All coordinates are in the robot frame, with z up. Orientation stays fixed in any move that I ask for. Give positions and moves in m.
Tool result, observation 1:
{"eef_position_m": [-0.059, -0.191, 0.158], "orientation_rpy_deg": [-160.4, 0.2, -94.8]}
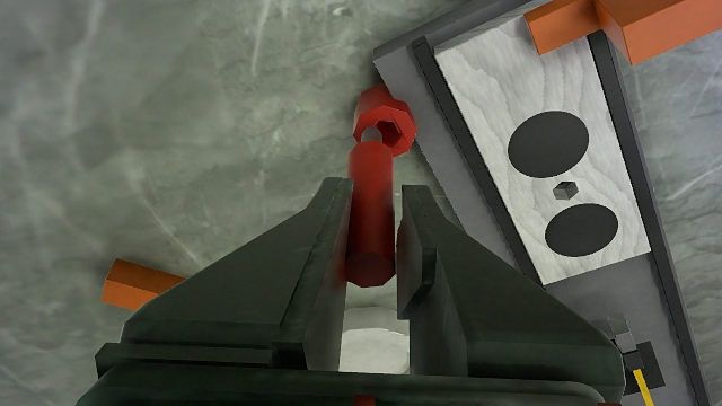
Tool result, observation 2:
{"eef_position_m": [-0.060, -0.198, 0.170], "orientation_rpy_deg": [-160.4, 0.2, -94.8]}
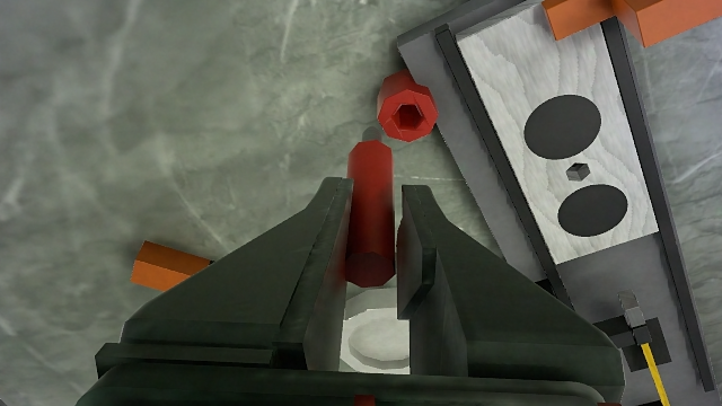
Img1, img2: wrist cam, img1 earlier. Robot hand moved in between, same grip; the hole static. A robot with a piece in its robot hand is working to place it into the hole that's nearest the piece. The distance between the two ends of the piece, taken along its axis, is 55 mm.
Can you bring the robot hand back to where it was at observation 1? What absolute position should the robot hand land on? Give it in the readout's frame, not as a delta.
[-0.059, -0.191, 0.158]
